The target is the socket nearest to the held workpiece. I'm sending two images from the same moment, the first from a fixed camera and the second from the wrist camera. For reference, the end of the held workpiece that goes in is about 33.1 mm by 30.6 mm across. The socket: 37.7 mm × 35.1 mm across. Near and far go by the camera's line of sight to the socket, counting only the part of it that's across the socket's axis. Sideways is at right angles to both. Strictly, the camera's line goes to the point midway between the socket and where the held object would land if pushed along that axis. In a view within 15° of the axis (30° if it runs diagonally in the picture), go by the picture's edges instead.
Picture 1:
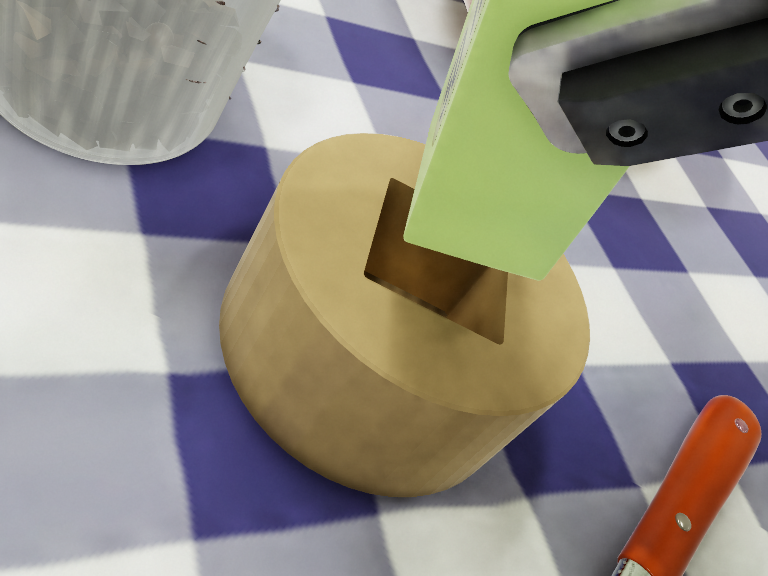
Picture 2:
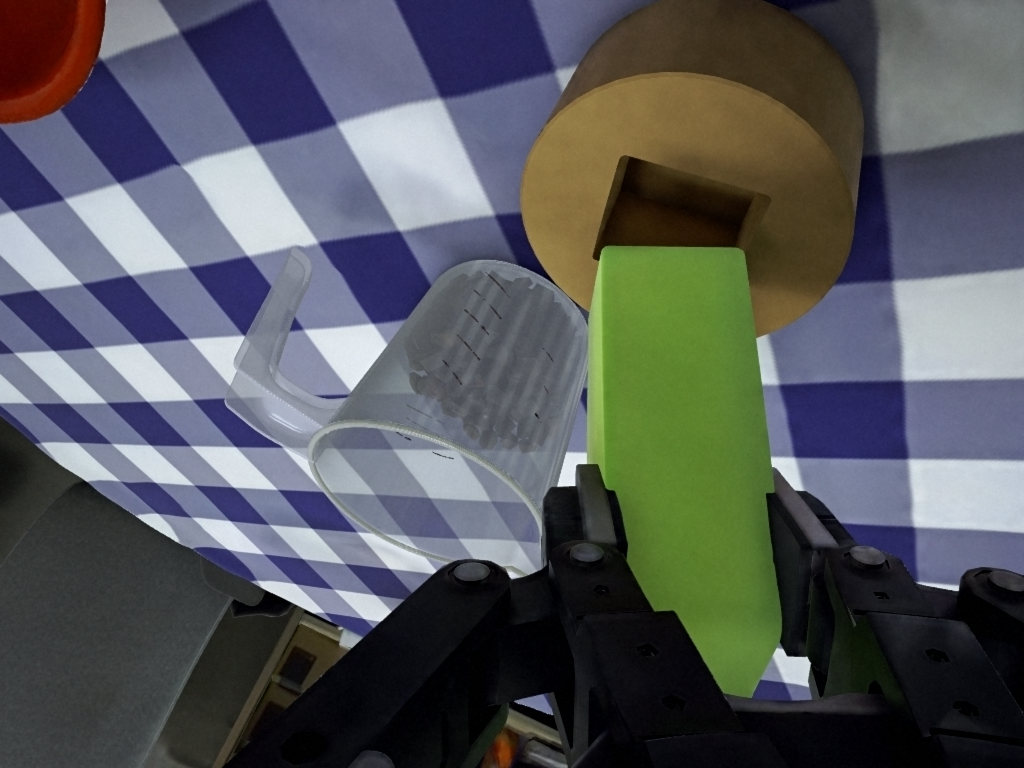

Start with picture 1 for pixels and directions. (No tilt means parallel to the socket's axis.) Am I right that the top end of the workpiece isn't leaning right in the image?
Yes

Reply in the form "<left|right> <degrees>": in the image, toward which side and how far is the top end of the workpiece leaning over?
left 6

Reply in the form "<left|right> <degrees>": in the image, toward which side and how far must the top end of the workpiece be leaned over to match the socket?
right 6

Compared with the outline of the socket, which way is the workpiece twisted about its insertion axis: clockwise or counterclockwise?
It's twisted counterclockwise.

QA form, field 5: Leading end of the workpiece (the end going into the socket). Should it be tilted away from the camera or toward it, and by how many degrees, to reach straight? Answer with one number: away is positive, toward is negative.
-22°
